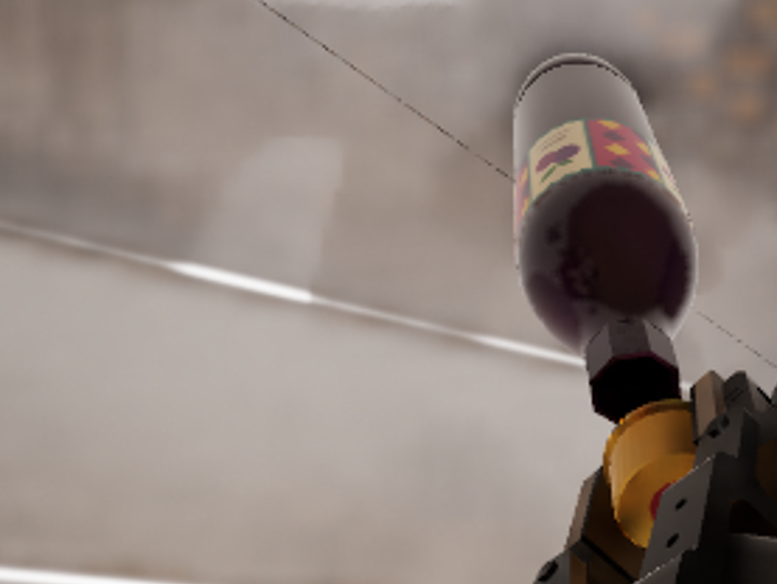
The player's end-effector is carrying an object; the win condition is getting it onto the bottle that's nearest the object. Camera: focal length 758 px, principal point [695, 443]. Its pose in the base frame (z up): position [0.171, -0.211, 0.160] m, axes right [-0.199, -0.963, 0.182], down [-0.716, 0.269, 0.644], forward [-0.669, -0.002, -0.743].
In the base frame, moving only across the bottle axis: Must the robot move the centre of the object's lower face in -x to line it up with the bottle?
no
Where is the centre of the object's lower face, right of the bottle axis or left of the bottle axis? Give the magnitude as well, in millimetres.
right, 4.6 mm
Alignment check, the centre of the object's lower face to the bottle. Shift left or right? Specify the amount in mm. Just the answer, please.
left, 4.6 mm
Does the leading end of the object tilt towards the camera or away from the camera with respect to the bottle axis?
away
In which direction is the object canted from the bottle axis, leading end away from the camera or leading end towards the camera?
away
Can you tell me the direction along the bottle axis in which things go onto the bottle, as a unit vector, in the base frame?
[0.00, 0.00, -1.00]
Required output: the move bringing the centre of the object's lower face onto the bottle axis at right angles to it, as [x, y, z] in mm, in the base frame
[3.0, 4.4, 0.0]
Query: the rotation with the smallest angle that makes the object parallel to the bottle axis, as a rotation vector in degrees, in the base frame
[0, -9, 0]
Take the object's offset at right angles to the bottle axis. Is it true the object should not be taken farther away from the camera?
Yes
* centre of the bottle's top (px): [636, 390]
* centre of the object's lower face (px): [669, 458]
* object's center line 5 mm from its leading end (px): [672, 469]
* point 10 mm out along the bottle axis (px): [640, 413]
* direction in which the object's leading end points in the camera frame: [-0.15, -0.52, 0.84]
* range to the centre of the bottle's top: 20.6 cm
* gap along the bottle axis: 26.4 mm
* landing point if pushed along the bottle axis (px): [654, 394]
